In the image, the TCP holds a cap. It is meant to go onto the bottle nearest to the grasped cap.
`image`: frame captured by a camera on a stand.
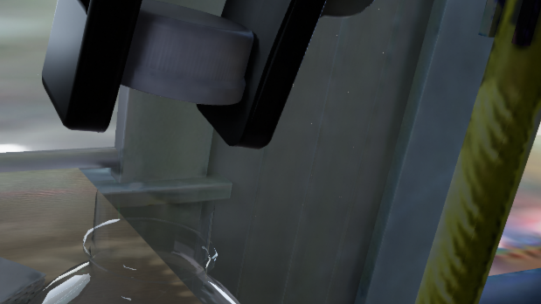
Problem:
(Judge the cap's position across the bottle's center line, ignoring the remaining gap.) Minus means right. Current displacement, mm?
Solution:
0.8 mm

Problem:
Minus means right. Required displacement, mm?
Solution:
-0.8 mm

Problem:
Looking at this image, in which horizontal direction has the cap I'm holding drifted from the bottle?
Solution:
To the left.

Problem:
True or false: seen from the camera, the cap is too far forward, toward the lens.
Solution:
True

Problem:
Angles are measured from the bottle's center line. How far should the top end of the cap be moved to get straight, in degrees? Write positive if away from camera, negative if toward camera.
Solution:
-2°

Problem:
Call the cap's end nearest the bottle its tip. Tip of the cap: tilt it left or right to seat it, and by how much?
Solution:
Right by 7°

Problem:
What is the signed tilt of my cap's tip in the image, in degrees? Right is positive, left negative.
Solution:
-7°
